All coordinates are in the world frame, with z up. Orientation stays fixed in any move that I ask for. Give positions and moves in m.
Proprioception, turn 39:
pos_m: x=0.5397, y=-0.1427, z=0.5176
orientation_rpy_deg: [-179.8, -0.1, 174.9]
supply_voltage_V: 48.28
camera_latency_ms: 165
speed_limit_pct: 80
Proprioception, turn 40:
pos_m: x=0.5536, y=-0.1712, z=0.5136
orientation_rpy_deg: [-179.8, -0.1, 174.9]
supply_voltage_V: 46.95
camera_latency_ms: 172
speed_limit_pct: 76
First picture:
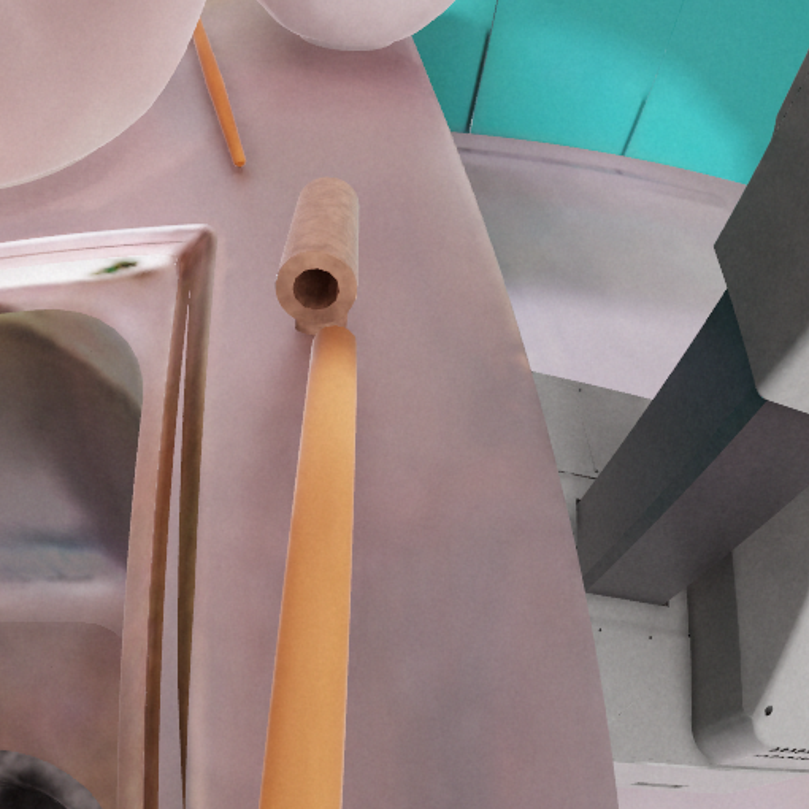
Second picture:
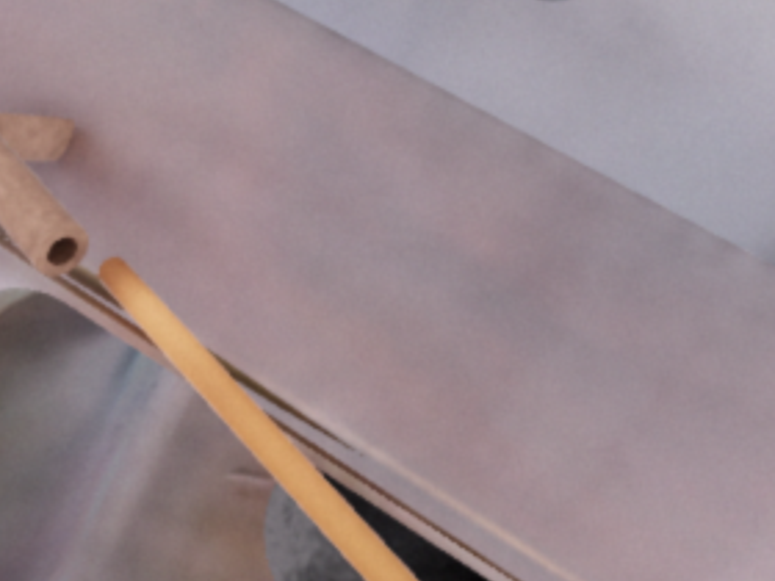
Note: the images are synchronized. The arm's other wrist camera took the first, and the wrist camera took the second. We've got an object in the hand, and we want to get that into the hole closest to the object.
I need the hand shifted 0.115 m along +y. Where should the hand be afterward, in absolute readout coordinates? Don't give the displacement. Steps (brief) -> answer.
Now at x=0.5536, y=-0.1712, z=0.5136
Move by x=0.0000, y=0.1150, z=0.0000
x: 0.5536 + 0.0000 = 0.5536
y: -0.1712 + 0.1150 = -0.0562
z: 0.5136 + 0.0000 = 0.5136
Final answer: x=0.5536, y=-0.0562, z=0.5136
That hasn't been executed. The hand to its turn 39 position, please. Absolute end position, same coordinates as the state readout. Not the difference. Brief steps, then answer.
Now at x=0.5536, y=-0.1712, z=0.5136
Move by x=-0.0139, y=0.0285, z=0.0040
x: 0.5536 - 0.0139 = 0.5397
y: -0.1712 + 0.0285 = -0.1427
z: 0.5136 + 0.0040 = 0.5176
Final answer: x=0.5397, y=-0.1427, z=0.5176
